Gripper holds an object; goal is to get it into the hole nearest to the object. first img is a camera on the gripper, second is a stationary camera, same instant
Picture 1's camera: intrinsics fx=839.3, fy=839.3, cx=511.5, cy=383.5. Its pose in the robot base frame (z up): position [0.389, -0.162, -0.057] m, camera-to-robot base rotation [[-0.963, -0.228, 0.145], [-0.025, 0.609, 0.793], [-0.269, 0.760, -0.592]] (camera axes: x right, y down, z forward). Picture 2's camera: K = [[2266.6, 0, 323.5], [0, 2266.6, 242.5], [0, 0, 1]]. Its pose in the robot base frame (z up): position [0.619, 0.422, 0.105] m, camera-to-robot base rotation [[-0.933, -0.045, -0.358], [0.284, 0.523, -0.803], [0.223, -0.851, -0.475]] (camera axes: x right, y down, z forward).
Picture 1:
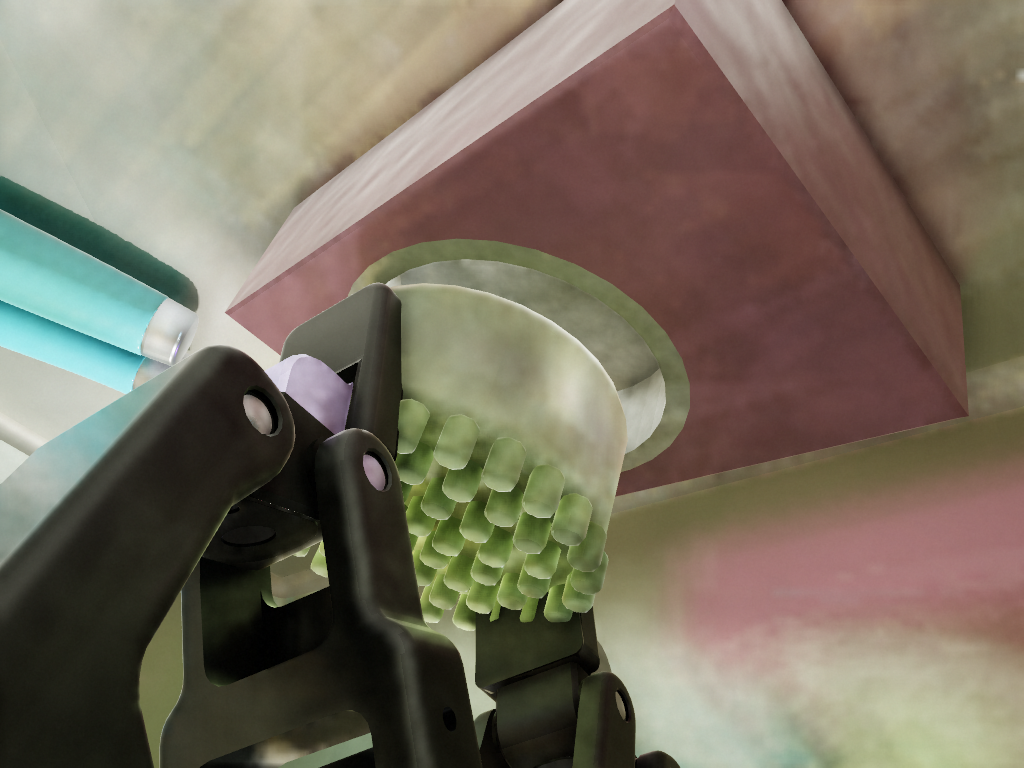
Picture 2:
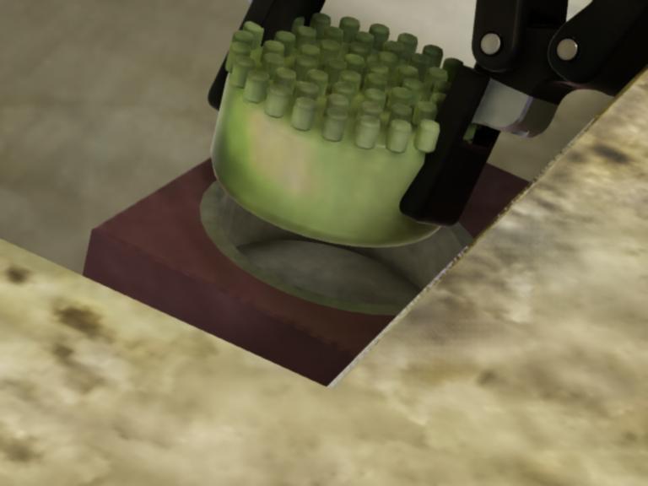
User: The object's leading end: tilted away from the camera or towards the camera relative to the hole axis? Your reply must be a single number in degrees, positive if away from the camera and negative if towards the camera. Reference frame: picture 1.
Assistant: 2

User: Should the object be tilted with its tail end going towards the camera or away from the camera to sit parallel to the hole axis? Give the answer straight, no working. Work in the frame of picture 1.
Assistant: away

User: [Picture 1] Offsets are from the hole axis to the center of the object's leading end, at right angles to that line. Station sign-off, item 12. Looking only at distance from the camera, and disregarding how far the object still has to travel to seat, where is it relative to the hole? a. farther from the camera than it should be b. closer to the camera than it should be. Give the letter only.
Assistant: b

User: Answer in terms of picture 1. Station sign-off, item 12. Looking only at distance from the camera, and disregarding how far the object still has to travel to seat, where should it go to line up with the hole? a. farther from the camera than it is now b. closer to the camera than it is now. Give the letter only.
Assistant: a
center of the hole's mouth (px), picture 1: [510, 376]
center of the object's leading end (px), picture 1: [474, 391]
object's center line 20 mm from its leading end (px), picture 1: [442, 475]
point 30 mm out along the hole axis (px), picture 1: [465, 500]
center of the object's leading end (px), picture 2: [328, 192]
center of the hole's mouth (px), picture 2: [343, 235]
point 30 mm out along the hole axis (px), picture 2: [371, 129]
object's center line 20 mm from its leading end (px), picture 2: [346, 120]
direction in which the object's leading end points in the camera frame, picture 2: [-0.22, 0.86, 0.45]
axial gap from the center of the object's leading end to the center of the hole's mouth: 9.1 mm
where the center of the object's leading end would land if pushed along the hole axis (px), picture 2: [320, 224]
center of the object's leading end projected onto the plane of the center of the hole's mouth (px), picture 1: [488, 356]

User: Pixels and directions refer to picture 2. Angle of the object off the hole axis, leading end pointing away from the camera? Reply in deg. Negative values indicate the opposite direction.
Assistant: -1
